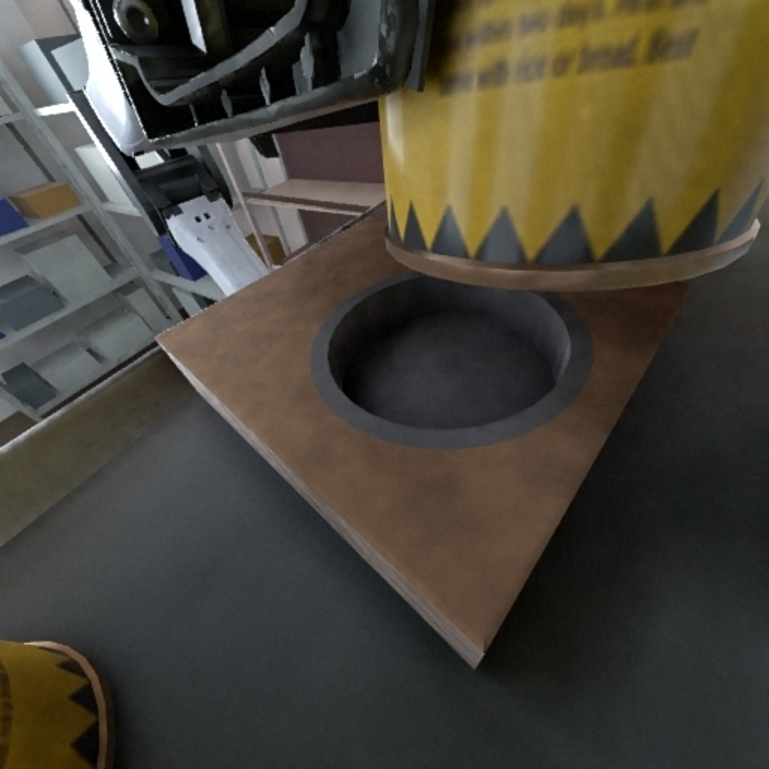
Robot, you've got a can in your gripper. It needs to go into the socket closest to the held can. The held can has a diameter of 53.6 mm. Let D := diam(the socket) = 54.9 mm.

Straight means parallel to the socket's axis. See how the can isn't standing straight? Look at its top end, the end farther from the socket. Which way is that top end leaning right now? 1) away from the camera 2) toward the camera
1

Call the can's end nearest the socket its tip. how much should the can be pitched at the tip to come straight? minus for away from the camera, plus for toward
-9°

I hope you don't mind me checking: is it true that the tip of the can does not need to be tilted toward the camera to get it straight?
Yes

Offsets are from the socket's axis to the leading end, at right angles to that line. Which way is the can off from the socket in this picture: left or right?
right

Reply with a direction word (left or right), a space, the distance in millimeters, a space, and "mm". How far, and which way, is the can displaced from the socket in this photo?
right 17.5 mm
